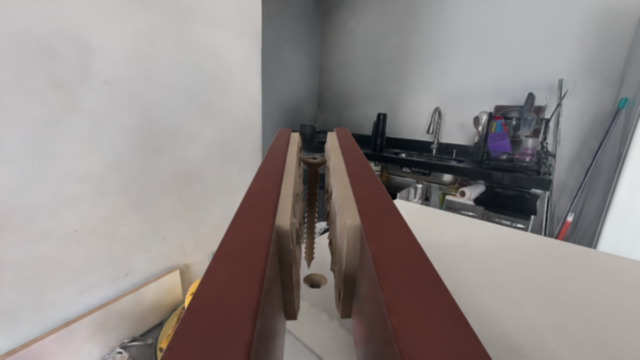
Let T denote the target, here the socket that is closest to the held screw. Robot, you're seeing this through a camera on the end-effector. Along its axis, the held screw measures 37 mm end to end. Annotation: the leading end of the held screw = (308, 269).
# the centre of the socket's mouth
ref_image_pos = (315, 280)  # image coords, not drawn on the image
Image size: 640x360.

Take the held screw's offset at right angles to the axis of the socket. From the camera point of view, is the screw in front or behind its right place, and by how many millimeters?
Behind, 2 mm
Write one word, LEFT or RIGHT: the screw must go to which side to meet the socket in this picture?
RIGHT
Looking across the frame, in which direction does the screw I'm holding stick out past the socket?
To the left.
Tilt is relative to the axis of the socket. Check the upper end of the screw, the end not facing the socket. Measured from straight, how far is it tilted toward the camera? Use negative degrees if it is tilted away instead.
6°
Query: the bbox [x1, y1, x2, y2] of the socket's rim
[305, 274, 325, 287]
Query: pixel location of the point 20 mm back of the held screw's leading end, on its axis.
(311, 213)
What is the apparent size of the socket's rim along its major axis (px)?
21
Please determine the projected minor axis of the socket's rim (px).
13
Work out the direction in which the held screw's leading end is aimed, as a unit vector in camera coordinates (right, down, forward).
[-0.06, 0.94, 0.33]
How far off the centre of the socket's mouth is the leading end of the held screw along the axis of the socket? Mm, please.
3 mm
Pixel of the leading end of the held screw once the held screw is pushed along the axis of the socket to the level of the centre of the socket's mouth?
(308, 276)
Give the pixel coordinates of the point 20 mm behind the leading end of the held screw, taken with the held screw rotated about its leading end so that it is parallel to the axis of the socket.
(311, 210)
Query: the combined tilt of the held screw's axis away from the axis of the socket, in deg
6
